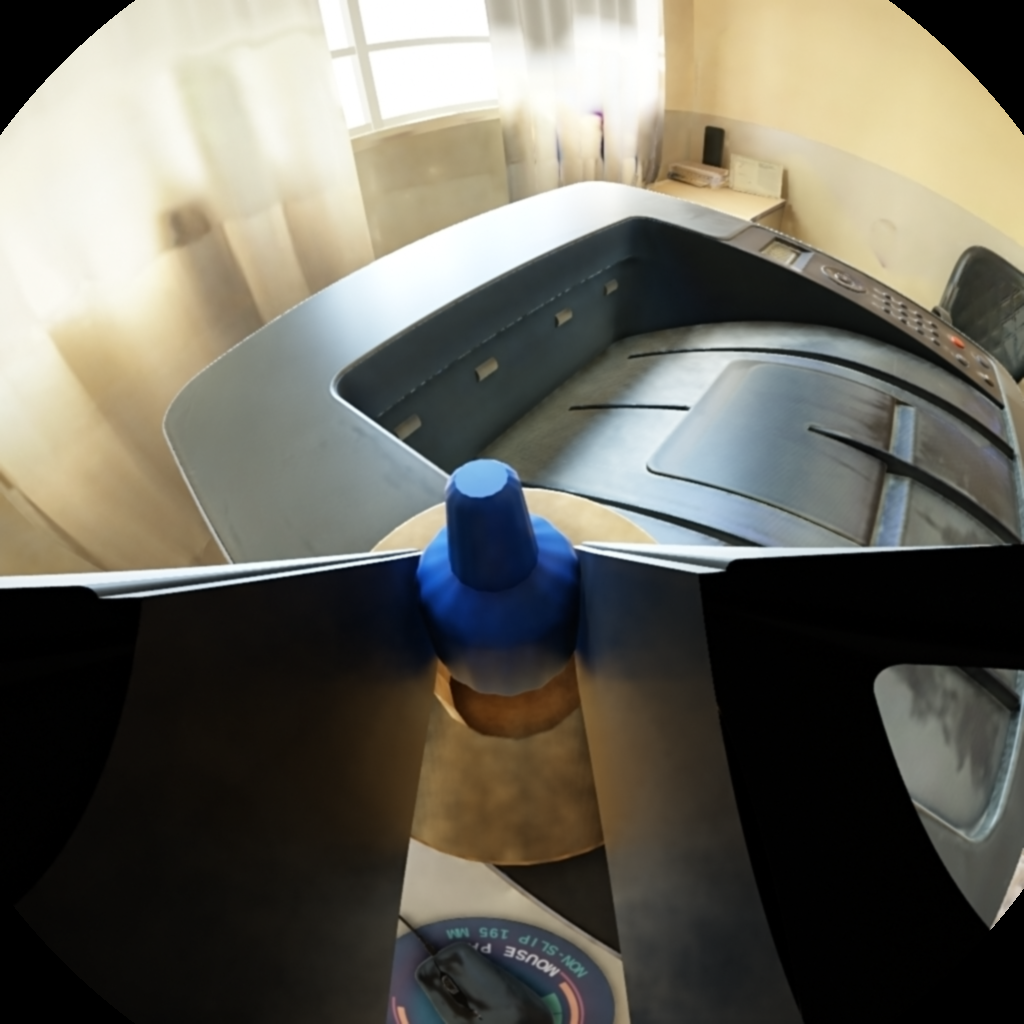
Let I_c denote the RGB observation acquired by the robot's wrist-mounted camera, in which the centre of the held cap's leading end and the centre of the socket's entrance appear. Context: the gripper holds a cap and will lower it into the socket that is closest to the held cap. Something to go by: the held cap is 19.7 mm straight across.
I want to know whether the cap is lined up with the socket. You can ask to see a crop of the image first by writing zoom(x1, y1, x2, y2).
zoom(300, 340, 740, 780)
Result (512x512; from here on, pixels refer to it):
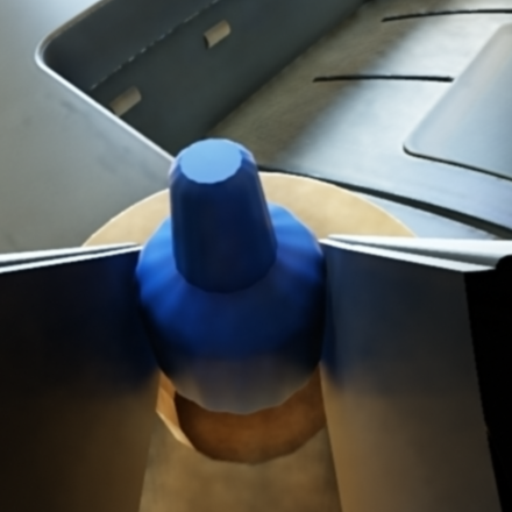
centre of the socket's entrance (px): (244, 366)
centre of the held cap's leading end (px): (239, 331)
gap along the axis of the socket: 6.5 mm
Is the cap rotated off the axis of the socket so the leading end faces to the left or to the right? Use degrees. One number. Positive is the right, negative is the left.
-1.9
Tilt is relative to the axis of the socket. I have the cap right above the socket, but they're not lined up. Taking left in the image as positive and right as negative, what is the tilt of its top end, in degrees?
-1.9°
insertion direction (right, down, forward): [0.07, 0.57, 0.82]
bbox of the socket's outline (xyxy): [149, 278, 343, 462]
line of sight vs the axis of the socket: 16.5°
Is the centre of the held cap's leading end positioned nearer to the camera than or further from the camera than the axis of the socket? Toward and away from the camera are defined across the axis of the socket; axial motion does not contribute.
further
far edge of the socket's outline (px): (222, 280)
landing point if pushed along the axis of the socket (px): (243, 348)
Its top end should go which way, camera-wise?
Toward the camera.
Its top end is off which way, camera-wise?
Away from the camera.
